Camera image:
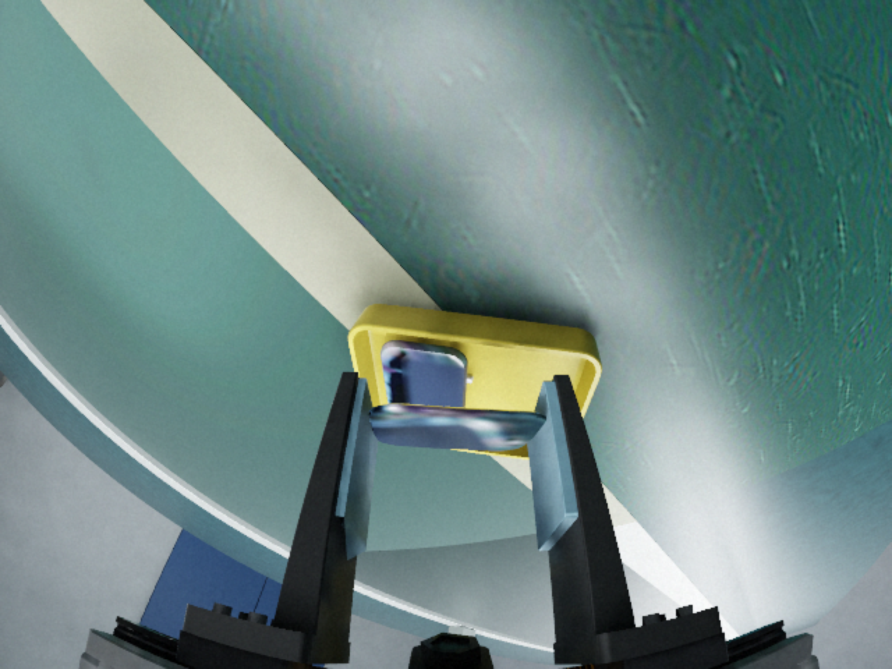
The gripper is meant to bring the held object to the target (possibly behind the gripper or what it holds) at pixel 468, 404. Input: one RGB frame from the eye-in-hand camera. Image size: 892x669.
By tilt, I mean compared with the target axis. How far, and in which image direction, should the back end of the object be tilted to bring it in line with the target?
10° to the left

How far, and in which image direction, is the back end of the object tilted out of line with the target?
10° to the right

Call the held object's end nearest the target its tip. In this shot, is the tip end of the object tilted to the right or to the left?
It's tilted to the left.

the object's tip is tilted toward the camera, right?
yes

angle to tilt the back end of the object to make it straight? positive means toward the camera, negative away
+19°

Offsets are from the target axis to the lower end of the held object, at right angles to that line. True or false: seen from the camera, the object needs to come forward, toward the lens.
False

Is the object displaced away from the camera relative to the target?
No

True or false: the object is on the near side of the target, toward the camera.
True
